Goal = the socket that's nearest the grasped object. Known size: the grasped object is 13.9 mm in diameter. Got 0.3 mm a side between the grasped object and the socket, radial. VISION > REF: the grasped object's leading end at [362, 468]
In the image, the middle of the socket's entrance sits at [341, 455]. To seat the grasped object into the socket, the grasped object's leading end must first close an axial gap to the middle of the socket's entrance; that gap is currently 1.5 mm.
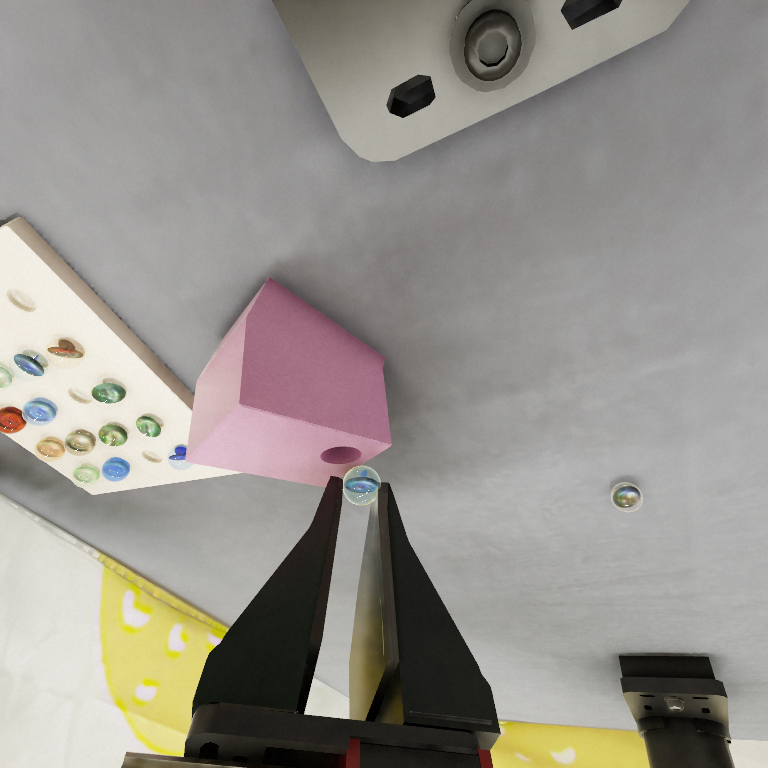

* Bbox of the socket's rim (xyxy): [320, 446, 361, 464]
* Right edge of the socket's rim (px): [361, 454]
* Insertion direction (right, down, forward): [-0.10, -0.83, 0.55]
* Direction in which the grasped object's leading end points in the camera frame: [-0.01, -0.77, 0.63]
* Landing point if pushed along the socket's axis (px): [361, 464]

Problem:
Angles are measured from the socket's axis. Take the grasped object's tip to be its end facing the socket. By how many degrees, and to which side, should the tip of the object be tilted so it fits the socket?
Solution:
5.4° to the left

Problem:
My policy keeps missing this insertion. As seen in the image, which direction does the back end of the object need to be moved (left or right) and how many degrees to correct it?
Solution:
Right, 5.4 degrees

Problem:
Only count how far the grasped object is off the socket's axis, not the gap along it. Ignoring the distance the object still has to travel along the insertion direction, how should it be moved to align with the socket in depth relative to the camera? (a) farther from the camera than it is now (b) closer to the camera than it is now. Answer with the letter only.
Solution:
b

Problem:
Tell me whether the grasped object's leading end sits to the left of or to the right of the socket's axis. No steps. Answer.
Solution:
Right

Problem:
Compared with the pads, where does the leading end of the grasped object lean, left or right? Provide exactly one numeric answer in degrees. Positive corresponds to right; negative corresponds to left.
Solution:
-4.6

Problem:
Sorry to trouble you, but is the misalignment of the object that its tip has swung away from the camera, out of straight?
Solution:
Yes

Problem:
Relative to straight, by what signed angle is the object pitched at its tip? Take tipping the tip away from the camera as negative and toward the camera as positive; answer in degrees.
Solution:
-5.9°
